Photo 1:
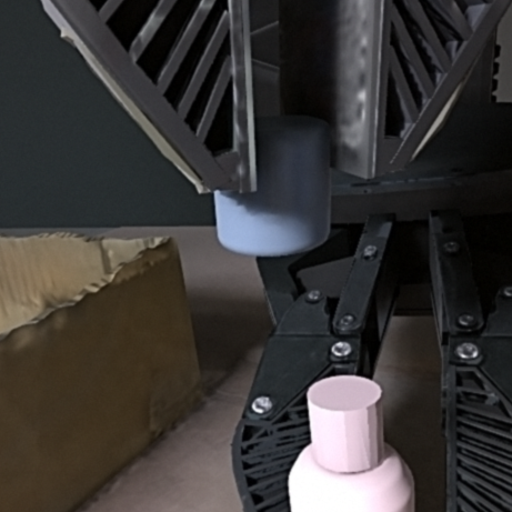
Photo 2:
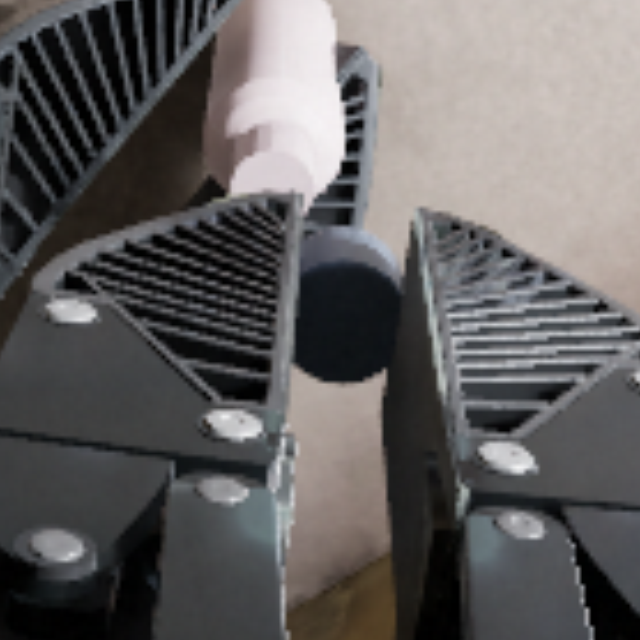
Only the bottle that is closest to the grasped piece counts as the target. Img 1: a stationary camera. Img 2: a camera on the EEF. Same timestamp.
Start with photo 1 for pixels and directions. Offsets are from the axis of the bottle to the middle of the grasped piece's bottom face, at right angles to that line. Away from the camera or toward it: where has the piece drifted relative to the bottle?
Toward it
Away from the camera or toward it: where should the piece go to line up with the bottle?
Away from it
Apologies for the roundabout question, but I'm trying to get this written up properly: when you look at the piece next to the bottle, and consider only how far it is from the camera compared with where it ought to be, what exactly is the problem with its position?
It's too close to the camera
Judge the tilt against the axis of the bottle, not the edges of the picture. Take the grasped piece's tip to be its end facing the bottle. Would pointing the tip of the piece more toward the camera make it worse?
No
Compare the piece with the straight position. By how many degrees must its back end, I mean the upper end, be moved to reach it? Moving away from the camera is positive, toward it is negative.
+6°
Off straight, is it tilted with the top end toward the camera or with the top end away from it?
Top toward
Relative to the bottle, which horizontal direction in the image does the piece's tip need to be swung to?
Right
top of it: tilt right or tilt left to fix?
left
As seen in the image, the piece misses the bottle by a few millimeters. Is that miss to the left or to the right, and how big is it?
To the left, 8 mm
